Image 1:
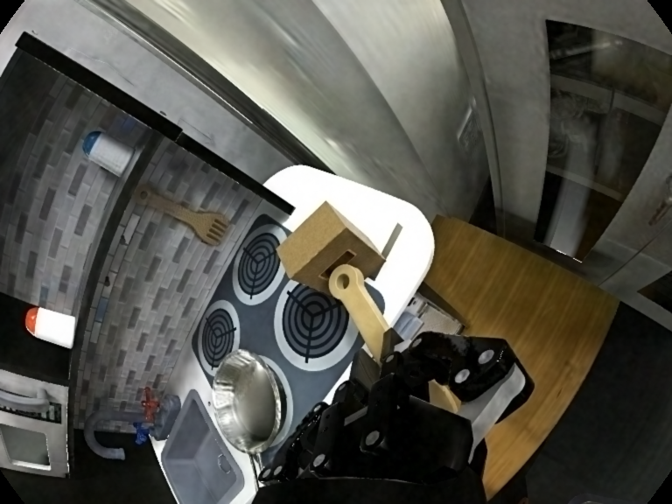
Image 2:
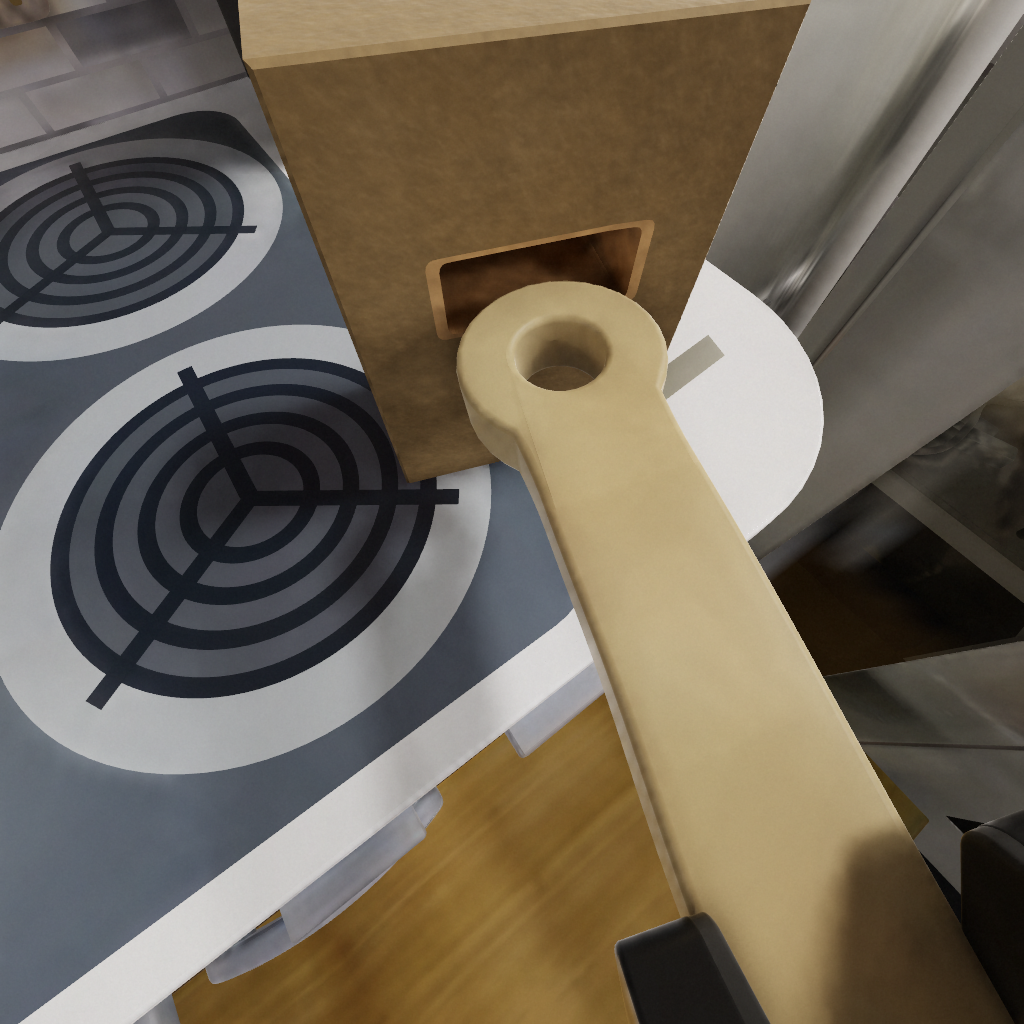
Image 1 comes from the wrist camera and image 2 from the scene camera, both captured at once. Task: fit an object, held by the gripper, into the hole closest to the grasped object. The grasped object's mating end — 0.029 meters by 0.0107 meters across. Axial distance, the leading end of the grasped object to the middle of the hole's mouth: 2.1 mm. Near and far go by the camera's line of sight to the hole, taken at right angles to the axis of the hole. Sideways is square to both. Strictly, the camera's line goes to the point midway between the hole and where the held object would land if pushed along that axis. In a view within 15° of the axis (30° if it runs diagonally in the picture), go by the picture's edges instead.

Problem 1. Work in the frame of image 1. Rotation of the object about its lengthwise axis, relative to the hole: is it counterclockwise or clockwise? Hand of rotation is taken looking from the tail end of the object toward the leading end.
counterclockwise
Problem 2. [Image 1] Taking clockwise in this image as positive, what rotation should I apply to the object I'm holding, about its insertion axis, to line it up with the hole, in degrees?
+5.7°
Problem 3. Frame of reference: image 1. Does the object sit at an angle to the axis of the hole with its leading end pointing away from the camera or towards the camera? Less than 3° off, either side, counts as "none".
none
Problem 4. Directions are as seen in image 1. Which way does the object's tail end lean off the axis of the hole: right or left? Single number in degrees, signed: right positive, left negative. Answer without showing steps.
-0.8
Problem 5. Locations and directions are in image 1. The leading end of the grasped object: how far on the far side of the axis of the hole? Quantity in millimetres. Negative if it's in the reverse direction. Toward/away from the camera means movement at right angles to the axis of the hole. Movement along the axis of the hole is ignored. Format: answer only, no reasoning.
3.5
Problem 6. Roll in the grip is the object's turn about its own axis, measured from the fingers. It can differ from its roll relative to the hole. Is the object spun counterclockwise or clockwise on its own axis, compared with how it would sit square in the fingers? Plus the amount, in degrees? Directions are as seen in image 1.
3.7° counterclockwise
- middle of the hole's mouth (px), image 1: (337, 265)
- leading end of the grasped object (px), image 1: (338, 270)
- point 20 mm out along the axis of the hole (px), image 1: (348, 283)
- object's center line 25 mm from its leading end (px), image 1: (351, 292)
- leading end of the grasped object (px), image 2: (528, 310)
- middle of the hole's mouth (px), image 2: (541, 283)
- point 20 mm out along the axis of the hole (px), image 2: (585, 377)
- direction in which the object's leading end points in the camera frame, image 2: [-0.27, -0.85, 0.44]
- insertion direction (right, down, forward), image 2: [-0.28, -0.86, 0.42]
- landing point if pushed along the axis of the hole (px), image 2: (525, 301)
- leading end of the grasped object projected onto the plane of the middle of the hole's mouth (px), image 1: (337, 268)
